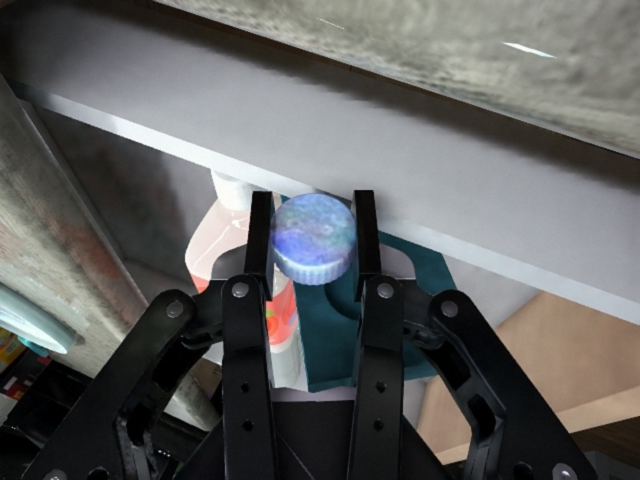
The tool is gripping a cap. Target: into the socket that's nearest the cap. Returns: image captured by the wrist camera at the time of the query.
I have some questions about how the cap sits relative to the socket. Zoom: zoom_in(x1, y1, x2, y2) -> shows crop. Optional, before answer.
zoom_in(120, 100, 400, 380)
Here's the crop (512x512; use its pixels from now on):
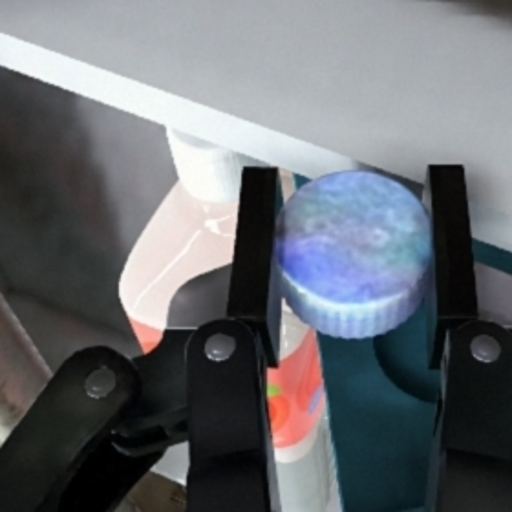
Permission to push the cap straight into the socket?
Not yet. Swing the cap's back end 7 deg away from the viewer, pivoting on its leading end. Shift the cap 21.4 mm to the right and 1.6 mm toward the viewer. Then slide it straight in.
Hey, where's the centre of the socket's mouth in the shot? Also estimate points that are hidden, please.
(444, 338)
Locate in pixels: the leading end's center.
(353, 269)
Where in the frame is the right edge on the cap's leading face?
(430, 274)
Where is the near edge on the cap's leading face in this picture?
(346, 339)
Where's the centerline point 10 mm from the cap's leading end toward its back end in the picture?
(353, 245)
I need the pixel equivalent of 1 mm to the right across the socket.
4.2
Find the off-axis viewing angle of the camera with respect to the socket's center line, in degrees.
31 deg
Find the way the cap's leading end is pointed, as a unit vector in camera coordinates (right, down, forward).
[-0.01, 0.50, 0.87]
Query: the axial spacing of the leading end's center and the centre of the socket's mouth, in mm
23.9 mm
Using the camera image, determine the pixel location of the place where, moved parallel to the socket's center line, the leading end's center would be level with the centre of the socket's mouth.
(356, 326)
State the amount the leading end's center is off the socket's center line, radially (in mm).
21.4 mm
